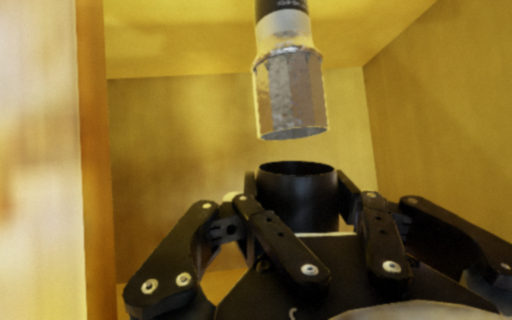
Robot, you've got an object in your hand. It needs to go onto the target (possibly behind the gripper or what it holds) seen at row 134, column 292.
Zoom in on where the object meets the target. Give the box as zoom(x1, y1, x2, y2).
zoom(190, 80, 390, 280)
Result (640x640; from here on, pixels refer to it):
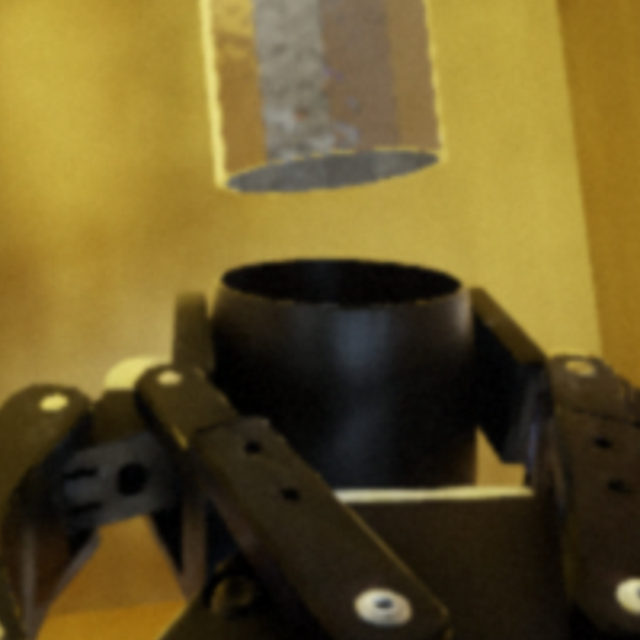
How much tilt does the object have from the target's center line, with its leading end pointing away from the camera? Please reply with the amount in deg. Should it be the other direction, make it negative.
-13
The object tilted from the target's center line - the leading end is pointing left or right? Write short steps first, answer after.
Leading end at [337, 277]
30 mm back along its center line: [335, 415]
If it were straight, that would be at [353, 424]
The difference has a component of 16.7 px left
At about 4.86 px/mm, that's 16.7 / 4.86 = 3.4 mm
Its rear end leans asin(3.4 / 30) = 7° that way, so its leading end points right
Answer: right
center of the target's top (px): [329, 174]
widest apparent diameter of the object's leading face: 255 px
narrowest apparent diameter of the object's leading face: 51 px
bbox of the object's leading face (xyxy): [214, 256, 468, 307]
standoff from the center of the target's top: 23.2 mm
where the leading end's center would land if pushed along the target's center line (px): [326, 166]
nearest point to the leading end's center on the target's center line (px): [340, 278]
